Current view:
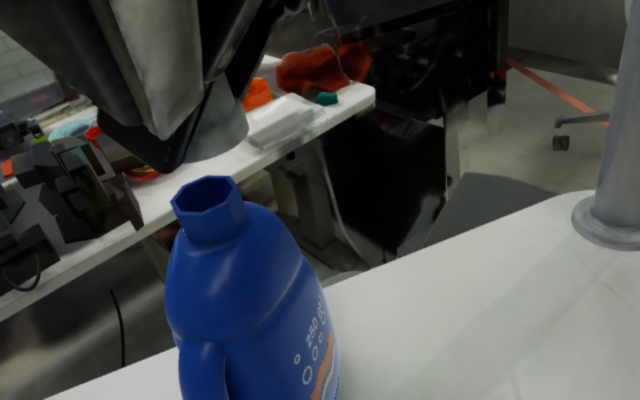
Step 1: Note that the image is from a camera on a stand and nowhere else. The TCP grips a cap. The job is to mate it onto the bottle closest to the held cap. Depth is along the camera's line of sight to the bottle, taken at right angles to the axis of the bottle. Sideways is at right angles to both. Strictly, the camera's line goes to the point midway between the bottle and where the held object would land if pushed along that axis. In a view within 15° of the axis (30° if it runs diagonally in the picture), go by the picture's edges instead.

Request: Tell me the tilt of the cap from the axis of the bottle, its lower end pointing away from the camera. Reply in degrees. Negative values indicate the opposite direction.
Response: 0
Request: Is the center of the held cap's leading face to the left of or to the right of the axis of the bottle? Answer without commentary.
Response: Right
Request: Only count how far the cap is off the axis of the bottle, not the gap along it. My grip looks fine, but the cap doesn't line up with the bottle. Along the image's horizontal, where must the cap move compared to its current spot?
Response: To the left of it.
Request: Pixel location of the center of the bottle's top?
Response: (203, 194)
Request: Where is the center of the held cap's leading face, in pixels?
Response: (203, 139)
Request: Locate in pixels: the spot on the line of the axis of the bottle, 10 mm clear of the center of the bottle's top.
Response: (192, 165)
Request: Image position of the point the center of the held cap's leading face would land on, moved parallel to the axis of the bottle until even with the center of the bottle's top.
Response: (221, 187)
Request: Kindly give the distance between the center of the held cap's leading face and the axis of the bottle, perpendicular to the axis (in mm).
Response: 5
